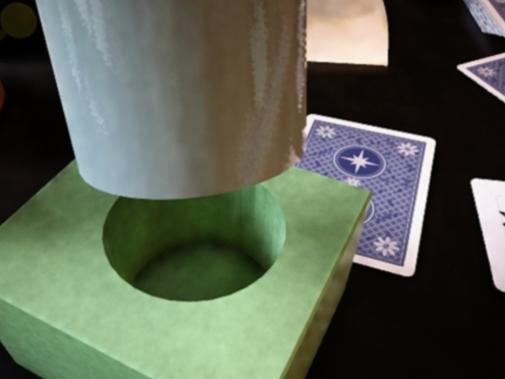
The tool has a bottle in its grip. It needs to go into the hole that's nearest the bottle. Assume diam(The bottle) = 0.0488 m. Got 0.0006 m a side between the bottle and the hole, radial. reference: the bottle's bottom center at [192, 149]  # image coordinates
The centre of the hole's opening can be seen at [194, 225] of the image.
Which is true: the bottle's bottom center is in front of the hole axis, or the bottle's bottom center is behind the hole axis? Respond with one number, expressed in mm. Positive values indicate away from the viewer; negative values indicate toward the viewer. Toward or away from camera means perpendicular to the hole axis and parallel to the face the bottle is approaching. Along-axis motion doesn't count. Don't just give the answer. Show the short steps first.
Bottom at [192, 149], hole at [194, 225]
Gap along the axis ≈ 31.3 mm
Pushed straight in, it lands at [200, 242]
Its miss has a component of 17.3 px toward the viewer
Scale that way ≈ 2.77 px/mm
Offset = 17.3 / 2.77 = 6.2 mm
Answer: -6.2
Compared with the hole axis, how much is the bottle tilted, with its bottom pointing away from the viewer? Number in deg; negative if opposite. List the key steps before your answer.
If it were straight, the bottle would be seen about 51° from end-on
It's seen about 70° from end-on
Its top leans 70 - 51 = 19° away from the viewer, so its bottom points toward the viewer
Answer: -19
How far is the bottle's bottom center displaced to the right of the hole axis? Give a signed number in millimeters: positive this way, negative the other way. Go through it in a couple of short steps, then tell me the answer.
Bottom at [192, 149], hole at [194, 225]
Gap along the axis ≈ 31.3 mm
Pushed straight in, it lands at [200, 242]
Its miss has a component of 4.7 px to the right
Scale that way ≈ 3.7 px/mm
Offset = 4.7 / 3.7 = 1.3 mm
Answer: +1.3
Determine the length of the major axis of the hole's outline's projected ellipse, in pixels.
183
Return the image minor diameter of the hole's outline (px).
135
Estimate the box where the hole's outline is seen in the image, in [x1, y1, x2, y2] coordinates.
[102, 165, 285, 301]
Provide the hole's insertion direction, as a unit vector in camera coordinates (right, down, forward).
[0.02, 0.65, 0.76]
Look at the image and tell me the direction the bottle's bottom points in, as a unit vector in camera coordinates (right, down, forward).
[0.09, 0.86, 0.51]
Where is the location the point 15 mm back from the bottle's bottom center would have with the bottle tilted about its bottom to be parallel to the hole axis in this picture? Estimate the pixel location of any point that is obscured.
[187, 88]
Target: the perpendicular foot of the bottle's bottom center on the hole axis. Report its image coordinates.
[185, 131]
